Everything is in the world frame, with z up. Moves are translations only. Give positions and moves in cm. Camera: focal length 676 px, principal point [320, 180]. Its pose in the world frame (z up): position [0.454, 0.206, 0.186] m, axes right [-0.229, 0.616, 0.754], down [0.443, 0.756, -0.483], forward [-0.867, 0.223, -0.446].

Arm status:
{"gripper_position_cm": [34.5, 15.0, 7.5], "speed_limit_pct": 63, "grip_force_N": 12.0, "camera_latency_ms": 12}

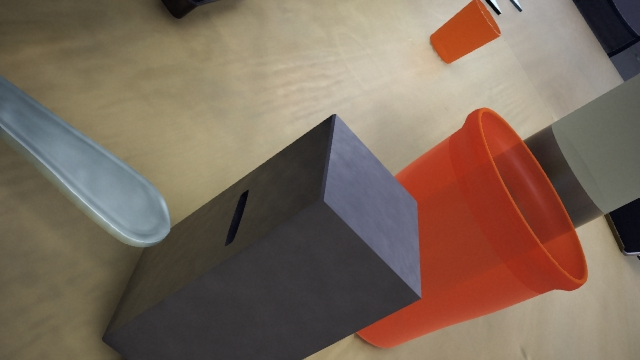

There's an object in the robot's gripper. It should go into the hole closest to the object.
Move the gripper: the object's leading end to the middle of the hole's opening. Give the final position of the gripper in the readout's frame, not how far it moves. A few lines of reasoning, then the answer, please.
Now at [34.5, 15.0, 7.5]
Move by [-1.2, 0.9, 1.0]
x: 34.5 - 1.2 = 33.3
y: 15.0 + 0.9 = 15.9
z: 7.5 + 1.0 = 8.5
Answer: [33.3, 15.9, 8.5]
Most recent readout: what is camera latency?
12 ms
